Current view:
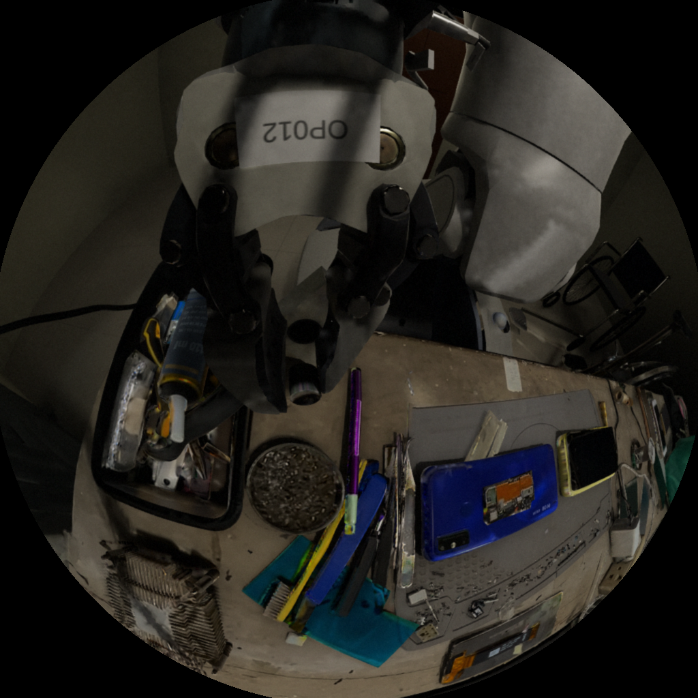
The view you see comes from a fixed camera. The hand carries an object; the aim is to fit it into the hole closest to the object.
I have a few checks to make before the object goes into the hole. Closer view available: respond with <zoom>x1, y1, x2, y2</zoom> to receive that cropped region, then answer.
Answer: <zoom>260, 300, 400, 440</zoom>
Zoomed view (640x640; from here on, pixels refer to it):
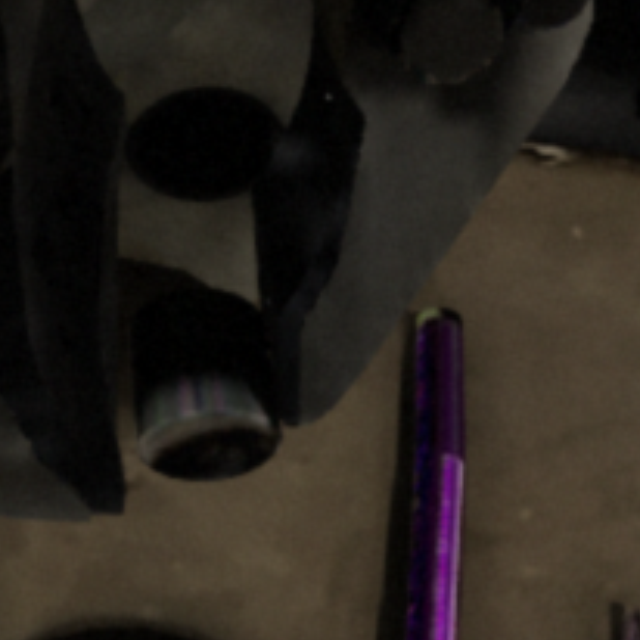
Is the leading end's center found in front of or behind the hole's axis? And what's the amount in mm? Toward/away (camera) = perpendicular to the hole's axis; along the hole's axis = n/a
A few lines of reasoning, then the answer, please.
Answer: Leading end at (195, 325), hole at (206, 147)
Gap along the axis ≈ 33.8 mm
Pushed straight in, it lands at (179, 127)
Its miss has a component of 22.5 px toward the viewer
Scale that way ≈ 5.96 px/mm
Offset = 22.5 / 5.96 = 3.8 mm
Answer: In front, 3.8 mm
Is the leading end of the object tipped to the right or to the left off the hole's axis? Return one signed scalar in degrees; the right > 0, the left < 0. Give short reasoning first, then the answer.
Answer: Leading end at (195, 325)
10 mm back along its center line: (202, 401)
If it were straight, that would be at (202, 399)
The difference has a component of 0.1 px to the right
At about 9.82 px/mm, that's 0.1 / 9.82 = 0.0 mm
Its back end leans asin(0.0 / 10) = 0° that way
Answer: 0
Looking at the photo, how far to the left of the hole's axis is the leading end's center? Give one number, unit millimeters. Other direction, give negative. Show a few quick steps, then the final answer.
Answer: Leading end at (195, 325), hole at (206, 147)
Gap along the axis ≈ 33.8 mm
Pushed straight in, it lands at (179, 127)
Its miss has a component of 25.8 px to the left
Scale that way ≈ 7.67 px/mm
Offset = 25.8 / 7.67 = 3.4 mm
Answer: +3.4
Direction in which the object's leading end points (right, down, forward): [-0.19, -0.72, 0.67]
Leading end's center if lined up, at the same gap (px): (228, 344)
